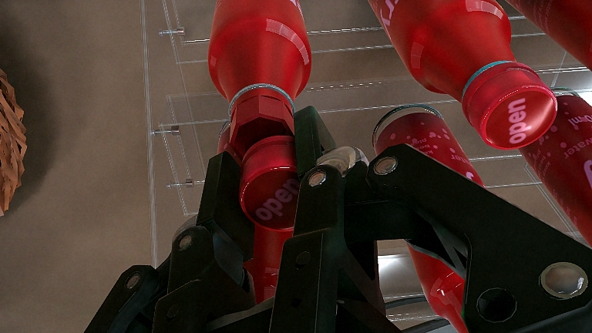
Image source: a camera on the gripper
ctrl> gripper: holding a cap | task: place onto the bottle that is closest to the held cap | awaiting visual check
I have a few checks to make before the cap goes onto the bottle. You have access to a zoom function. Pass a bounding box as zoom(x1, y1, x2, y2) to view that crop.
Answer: zoom(200, 60, 390, 250)
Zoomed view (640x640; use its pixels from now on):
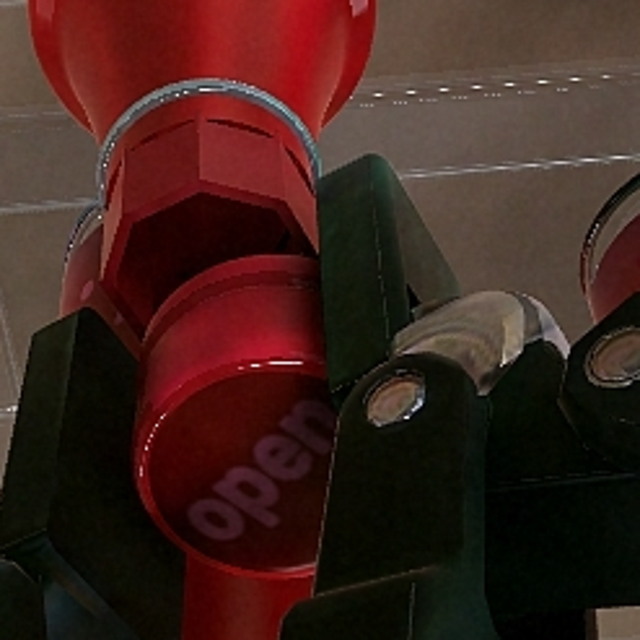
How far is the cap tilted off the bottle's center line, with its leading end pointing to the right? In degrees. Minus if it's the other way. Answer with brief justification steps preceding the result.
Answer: Leading end at [276, 375]
10 mm back along its center line: [274, 430]
If it were straight, that would be at [281, 437]
The difference has a component of 6.3 px to the left
At about 9.93 px/mm, that's 6.3 / 9.93 = 0.6 mm
Its back end leans asin(0.6 / 10) = 3° that way, so its leading end points to the right
Final answer: 3
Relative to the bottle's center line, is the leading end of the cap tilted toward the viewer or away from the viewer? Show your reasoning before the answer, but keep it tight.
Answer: If it were straight, the cap would be seen about 39° from end-on
It's seen about 34° from end-on
Its back end leans 39 - 34 = 5° toward the viewer, so its leading end points away from the viewer
Final answer: Away
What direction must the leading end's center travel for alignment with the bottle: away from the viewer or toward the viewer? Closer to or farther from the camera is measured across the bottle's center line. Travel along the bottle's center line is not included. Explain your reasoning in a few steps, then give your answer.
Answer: Leading end at [276, 375], bottle at [211, 275]
Gap along the axis ≈ 9.0 mm
Pushed straight on, it lands at [272, 323]
Its miss has a component of 51.4 px away from the viewer
Scale that way ≈ 7.41 px/mm
Offset = 51.4 / 7.41 = 6.9 mm
Final answer: Toward
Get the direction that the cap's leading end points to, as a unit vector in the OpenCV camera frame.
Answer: [-0.01, -0.55, 0.84]
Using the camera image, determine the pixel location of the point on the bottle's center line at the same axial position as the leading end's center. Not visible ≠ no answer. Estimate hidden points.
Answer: [213, 326]
